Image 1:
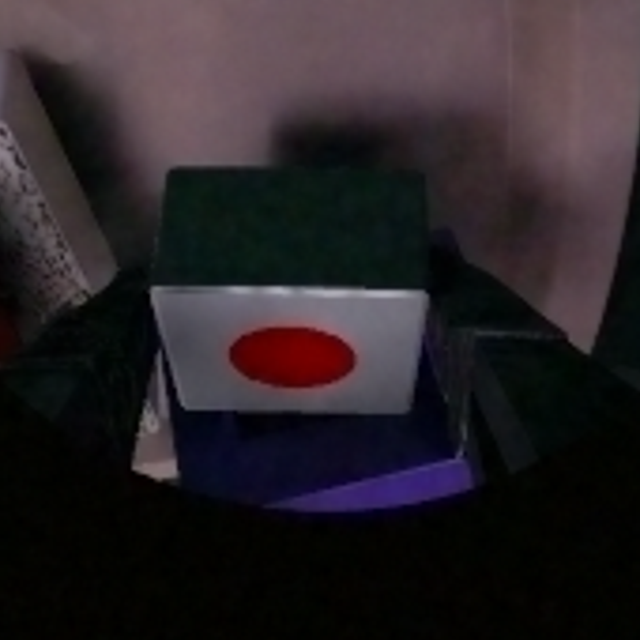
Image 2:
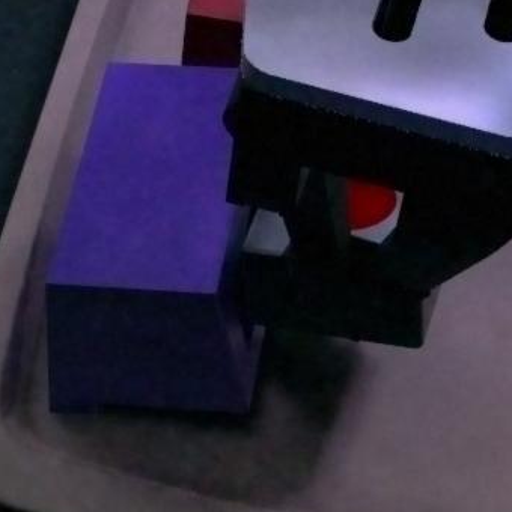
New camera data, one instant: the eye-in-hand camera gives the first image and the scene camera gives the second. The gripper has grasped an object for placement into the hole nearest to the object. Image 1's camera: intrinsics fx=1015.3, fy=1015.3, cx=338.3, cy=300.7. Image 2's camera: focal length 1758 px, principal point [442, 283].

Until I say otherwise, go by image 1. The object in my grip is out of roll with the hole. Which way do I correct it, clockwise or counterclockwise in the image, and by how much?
Counterclockwise, by 14°.

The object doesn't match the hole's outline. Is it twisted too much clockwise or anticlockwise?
clockwise

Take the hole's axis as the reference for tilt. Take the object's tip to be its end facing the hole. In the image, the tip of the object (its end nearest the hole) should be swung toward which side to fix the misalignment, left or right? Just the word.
right

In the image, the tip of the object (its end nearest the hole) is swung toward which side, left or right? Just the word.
left

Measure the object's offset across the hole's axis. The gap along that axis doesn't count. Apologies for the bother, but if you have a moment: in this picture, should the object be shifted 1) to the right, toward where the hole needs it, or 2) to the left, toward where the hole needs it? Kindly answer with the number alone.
1

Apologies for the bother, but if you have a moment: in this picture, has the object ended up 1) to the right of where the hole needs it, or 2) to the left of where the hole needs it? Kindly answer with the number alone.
2

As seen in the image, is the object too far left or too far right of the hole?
Too far left
